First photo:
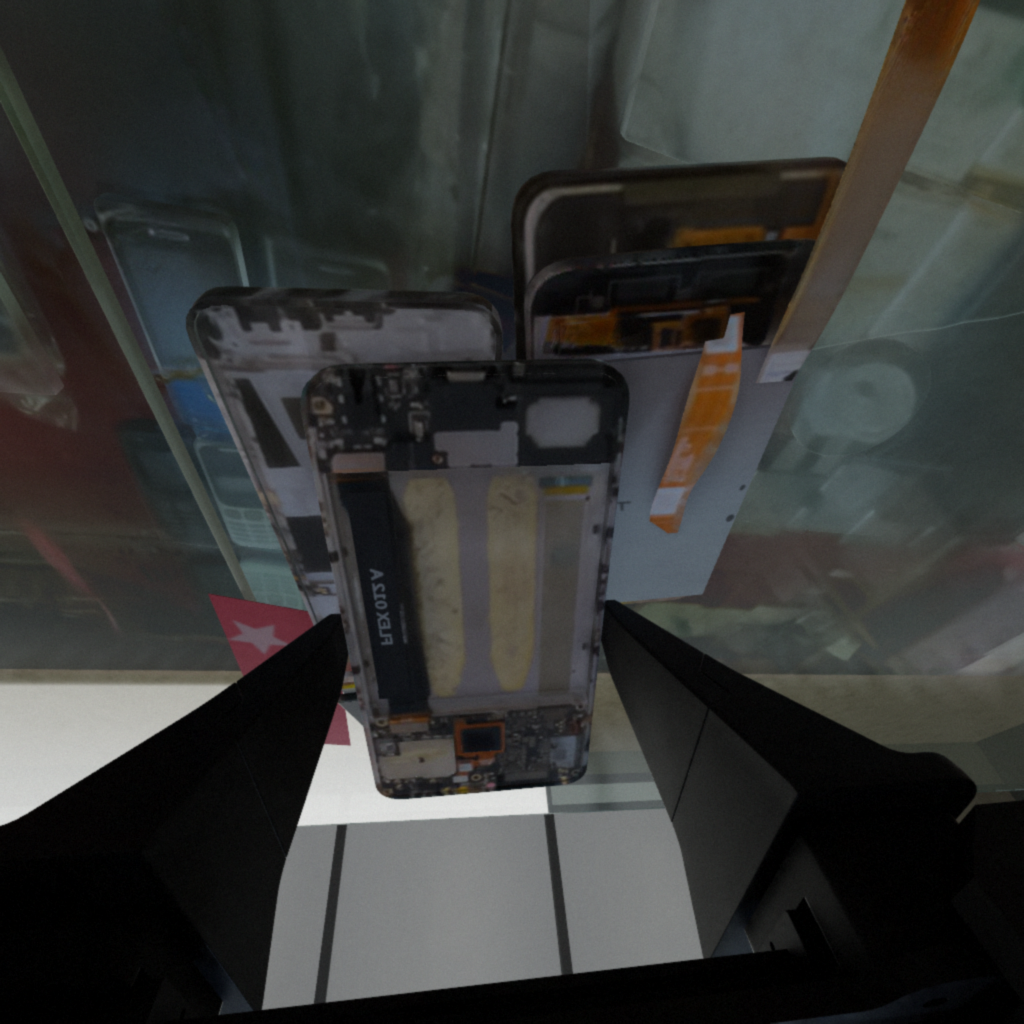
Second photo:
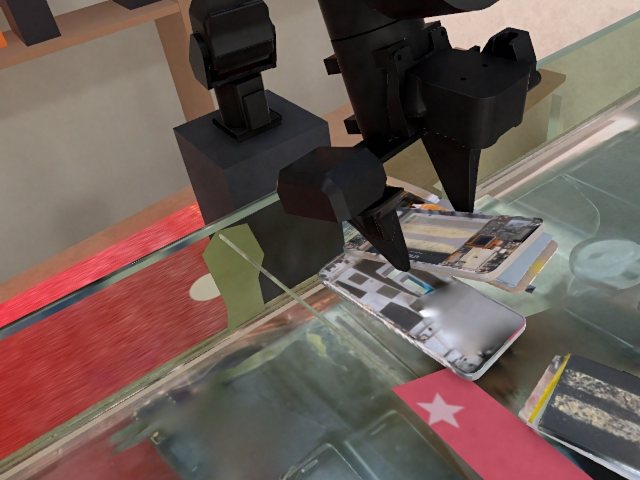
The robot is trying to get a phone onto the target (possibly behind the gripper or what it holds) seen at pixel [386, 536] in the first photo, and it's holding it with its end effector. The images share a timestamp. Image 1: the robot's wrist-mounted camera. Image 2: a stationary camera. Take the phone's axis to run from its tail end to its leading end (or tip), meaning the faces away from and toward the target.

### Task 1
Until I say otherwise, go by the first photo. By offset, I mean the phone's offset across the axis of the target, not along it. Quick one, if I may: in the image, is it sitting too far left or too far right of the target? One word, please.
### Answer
right
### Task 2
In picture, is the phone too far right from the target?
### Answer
Yes
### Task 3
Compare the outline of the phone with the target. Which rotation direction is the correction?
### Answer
Clockwise
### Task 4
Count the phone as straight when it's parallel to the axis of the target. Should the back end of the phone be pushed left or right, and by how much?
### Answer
Right, 2°
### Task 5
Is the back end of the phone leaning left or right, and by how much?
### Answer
Left, 2°
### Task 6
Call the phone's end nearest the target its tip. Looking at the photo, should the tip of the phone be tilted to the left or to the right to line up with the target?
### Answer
To the left.
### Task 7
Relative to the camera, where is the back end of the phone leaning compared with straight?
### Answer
Toward the camera
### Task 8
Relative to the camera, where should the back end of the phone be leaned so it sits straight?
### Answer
Away from the camera
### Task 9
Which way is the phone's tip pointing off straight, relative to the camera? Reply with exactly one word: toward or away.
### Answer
away
